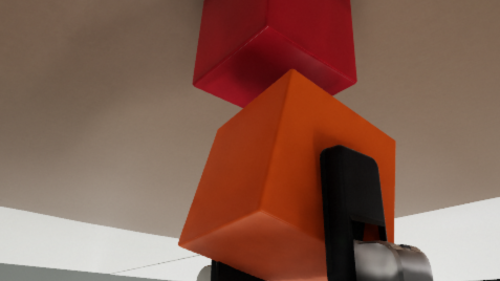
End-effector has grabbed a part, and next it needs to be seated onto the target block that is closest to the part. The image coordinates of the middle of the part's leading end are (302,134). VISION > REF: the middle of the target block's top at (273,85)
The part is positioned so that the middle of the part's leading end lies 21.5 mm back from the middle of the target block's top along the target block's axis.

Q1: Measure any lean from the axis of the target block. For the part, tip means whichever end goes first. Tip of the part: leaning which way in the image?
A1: Right
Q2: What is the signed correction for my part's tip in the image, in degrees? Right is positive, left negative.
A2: -9.6°
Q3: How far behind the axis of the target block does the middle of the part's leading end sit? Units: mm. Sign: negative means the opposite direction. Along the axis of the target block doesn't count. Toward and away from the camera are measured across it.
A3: 1.0
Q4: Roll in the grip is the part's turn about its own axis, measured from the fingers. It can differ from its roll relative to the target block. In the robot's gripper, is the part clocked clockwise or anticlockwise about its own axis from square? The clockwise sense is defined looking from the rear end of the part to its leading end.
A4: anticlockwise
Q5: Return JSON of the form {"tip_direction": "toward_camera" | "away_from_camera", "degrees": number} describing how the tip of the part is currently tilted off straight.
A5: {"tip_direction": "away_from_camera", "degrees": 9.0}
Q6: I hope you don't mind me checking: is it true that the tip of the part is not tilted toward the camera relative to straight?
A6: Yes
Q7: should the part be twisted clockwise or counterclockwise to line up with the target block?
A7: clockwise
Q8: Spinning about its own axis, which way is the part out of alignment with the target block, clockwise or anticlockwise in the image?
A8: It's out anticlockwise.
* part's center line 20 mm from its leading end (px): (294,179)
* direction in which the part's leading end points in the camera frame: [0.18, -0.80, 0.57]
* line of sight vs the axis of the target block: 55.6°
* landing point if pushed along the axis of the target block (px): (302,87)
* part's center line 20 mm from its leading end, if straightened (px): (303,183)
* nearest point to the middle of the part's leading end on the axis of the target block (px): (272,132)
